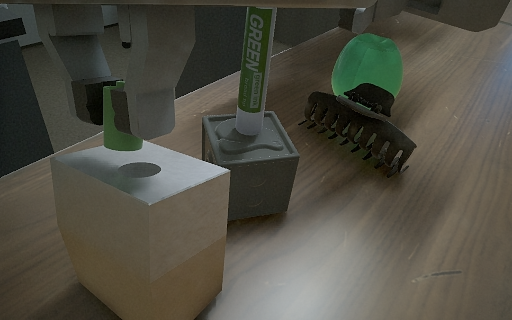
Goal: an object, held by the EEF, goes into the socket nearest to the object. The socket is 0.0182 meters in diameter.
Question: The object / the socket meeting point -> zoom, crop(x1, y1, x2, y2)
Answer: crop(50, 70, 190, 210)
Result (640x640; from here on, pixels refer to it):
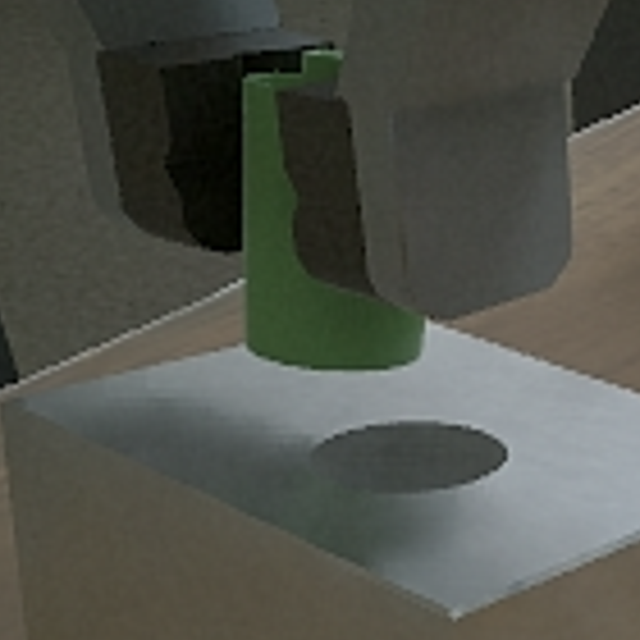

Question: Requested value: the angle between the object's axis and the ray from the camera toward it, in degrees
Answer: 75

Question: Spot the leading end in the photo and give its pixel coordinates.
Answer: (335, 350)

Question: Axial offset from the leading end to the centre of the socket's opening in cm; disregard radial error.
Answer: 1.1 cm

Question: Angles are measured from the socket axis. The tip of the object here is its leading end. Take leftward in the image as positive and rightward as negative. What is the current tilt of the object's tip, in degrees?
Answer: 5°

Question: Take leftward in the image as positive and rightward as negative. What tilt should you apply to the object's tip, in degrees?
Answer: -5°

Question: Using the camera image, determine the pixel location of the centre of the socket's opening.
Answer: (410, 455)

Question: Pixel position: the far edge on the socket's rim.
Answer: (407, 421)

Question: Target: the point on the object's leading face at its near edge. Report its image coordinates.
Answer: (334, 373)

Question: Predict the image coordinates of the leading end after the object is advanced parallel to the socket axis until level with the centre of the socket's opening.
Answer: (339, 456)

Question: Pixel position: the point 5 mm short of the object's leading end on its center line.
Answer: (337, 297)

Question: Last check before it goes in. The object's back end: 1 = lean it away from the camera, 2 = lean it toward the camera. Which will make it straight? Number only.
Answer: 2

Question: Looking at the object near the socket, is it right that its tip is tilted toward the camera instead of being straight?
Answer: Yes

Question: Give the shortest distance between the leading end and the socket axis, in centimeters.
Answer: 0.6
